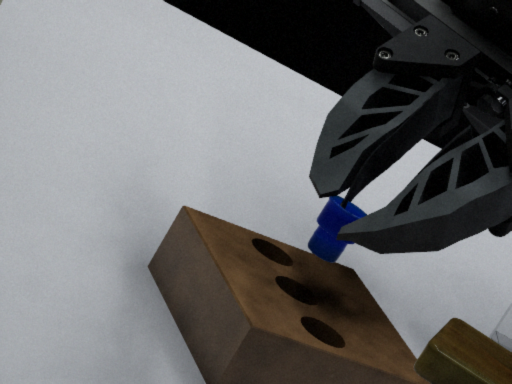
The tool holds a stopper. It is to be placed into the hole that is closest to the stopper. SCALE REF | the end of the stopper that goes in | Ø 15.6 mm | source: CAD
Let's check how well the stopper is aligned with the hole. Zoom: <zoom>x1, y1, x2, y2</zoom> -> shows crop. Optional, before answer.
<zoom>230, 150, 380, 300</zoom>
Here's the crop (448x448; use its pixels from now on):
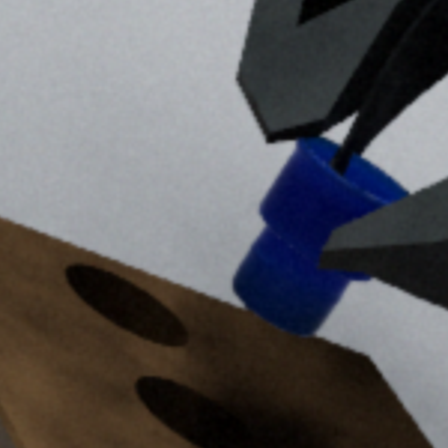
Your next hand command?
Tilt the stopper's tail end 3° to the near side, pivoting on its lower end. Move the stopper 1 mm to the near side. Then guide it straight in.
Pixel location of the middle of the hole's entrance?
[199, 419]
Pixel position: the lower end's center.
[269, 312]
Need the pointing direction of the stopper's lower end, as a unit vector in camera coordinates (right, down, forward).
[-0.52, 0.82, 0.23]
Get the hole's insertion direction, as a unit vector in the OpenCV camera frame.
[-0.49, 0.82, 0.28]
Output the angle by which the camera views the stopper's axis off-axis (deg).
76°
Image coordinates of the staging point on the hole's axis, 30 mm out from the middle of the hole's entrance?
[330, 207]
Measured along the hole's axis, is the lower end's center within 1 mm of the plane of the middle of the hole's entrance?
No
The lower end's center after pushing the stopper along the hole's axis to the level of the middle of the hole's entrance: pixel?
[203, 419]
